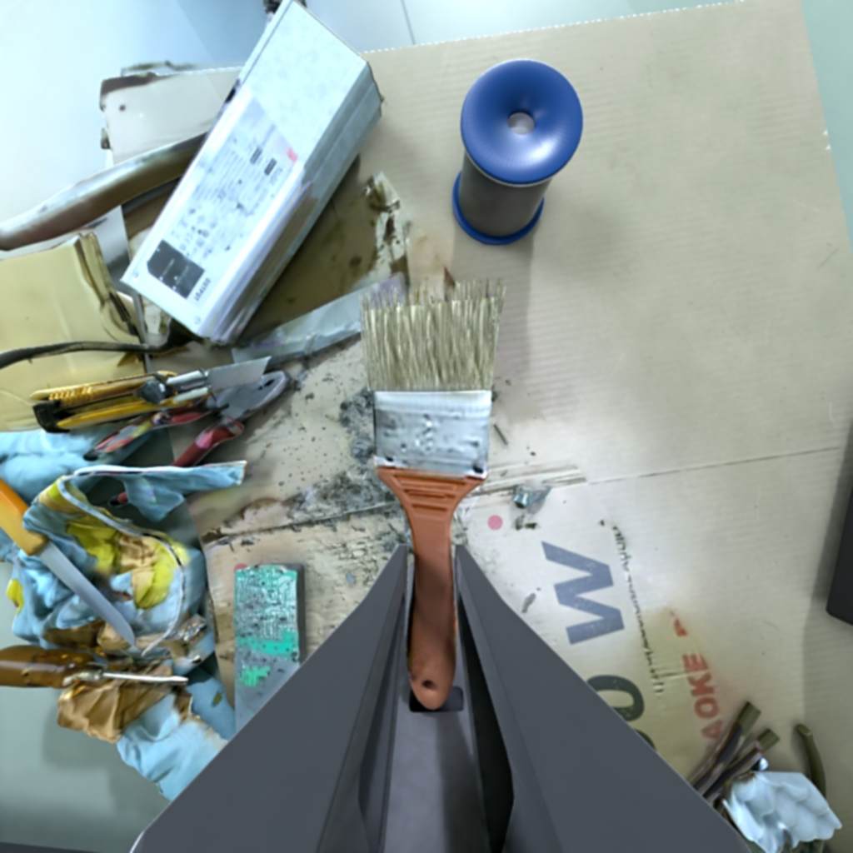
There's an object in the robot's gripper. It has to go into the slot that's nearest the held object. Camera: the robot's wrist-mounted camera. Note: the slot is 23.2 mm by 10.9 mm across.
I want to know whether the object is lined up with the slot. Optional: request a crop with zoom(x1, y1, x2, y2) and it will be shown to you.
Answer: zoom(280, 530, 580, 830)
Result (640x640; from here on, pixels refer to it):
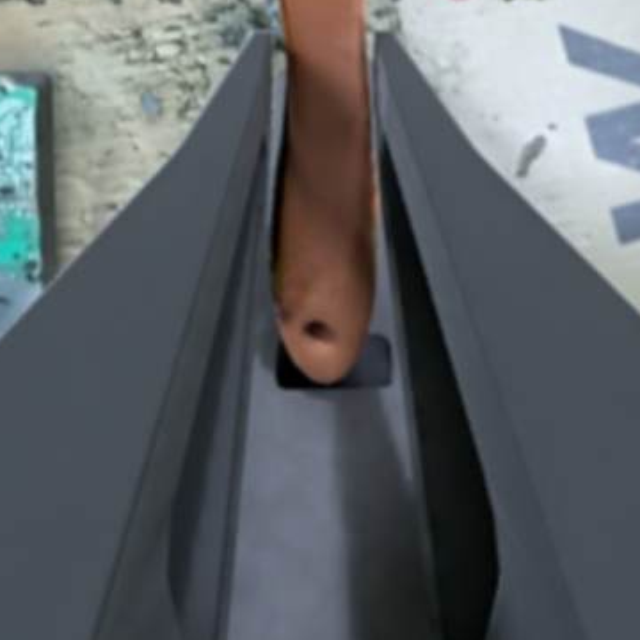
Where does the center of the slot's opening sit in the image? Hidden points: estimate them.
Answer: (334, 360)
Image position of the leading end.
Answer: (324, 364)
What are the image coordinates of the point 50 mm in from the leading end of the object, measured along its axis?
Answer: (321, 132)
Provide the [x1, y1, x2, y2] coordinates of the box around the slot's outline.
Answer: [274, 333, 394, 390]
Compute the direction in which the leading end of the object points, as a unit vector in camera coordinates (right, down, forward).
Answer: [0.01, 0.98, 0.17]
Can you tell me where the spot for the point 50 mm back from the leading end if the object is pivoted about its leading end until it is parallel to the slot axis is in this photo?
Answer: (318, 101)
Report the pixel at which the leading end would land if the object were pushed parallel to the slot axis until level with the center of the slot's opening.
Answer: (324, 388)
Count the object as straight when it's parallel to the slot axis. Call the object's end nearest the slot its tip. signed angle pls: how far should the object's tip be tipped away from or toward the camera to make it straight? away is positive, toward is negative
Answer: -10°
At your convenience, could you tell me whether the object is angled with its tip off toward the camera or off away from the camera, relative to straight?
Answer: Away
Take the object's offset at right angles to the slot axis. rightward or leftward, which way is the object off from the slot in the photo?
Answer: leftward
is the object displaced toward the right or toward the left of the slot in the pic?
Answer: toward the left
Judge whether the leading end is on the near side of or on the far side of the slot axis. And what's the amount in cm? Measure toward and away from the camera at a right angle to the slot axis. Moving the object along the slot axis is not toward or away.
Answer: Near side, 0.52 cm
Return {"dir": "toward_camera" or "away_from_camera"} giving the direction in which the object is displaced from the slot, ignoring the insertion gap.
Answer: {"dir": "toward_camera"}
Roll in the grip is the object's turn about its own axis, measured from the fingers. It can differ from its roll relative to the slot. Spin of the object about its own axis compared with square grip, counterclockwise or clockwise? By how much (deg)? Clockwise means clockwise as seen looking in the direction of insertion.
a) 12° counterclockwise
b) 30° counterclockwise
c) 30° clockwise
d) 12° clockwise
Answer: d
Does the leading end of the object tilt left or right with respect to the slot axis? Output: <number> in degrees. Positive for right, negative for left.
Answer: -1
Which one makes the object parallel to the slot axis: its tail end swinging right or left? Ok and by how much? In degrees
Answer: Left, 1°
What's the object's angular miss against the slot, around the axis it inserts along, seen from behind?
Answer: 13 degrees clockwise
